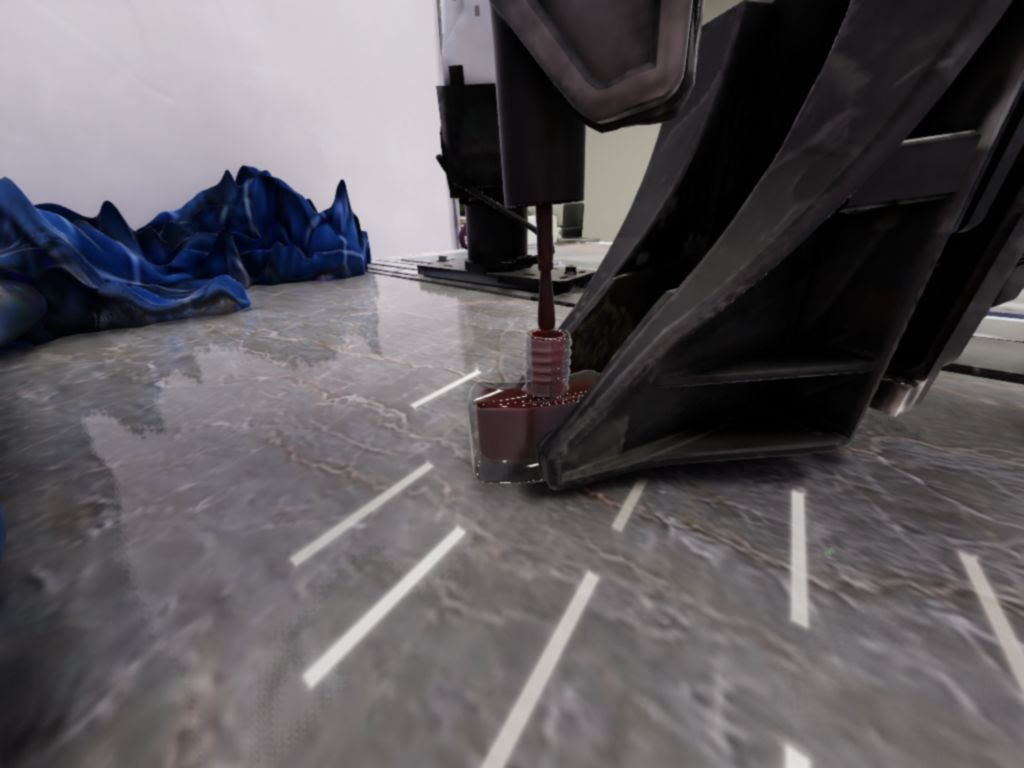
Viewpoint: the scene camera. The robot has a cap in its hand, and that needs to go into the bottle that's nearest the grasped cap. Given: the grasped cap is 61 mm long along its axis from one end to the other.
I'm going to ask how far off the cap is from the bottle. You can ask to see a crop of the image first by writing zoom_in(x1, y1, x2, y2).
zoom_in(460, 200, 660, 400)
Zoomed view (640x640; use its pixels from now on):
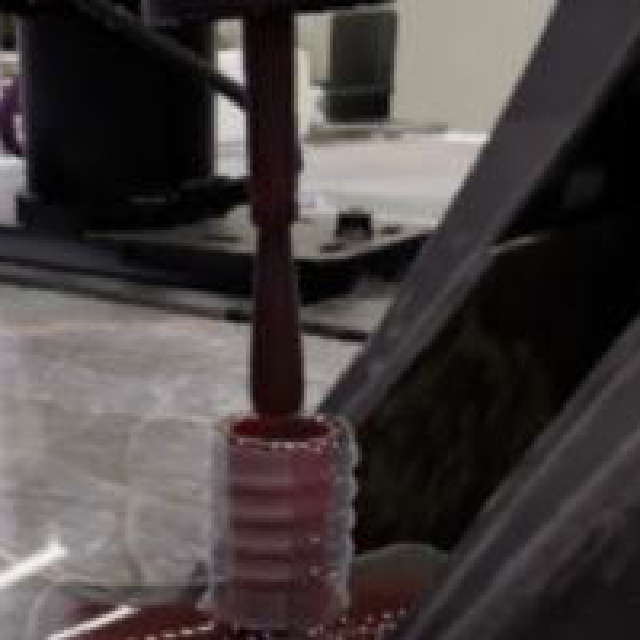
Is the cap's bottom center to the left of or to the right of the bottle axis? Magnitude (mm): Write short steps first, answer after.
Bottom at [277, 414], bottle at [281, 428]
Gap along the axis ≈ 2.6 mm
Pushed straight in, it lands at [276, 449]
Its miss has a component of 4.3 px to the left
Scale that way ≈ 13.64 px/mm
Offset = 4.3 / 13.64 = 0.3 mm
Answer: 0.3 mm left
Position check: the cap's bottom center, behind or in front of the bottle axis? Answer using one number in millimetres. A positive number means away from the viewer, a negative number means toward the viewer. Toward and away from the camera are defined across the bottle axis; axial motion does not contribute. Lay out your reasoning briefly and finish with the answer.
Bottom at [277, 414], bottle at [281, 428]
Gap along the axis ≈ 2.6 mm
Pushed straight in, it lands at [276, 449]
Its miss has a component of 21.1 px toward the viewer
Scale that way ≈ 4.55 px/mm
Offset = 21.1 / 4.55 = 4.6 mm
Answer: -4.6
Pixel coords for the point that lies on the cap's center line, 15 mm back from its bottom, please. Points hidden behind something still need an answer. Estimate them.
[271, 189]
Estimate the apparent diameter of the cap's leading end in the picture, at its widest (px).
56
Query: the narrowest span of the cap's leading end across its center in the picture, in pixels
17
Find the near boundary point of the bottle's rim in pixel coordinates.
[280, 444]
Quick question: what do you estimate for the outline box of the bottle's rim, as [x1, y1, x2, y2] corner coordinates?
[233, 413, 329, 444]
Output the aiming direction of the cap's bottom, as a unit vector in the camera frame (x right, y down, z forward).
[0.07, 0.89, 0.45]
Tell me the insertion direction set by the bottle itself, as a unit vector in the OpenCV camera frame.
[0.01, 0.89, 0.46]
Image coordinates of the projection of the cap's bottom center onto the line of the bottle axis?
[282, 395]
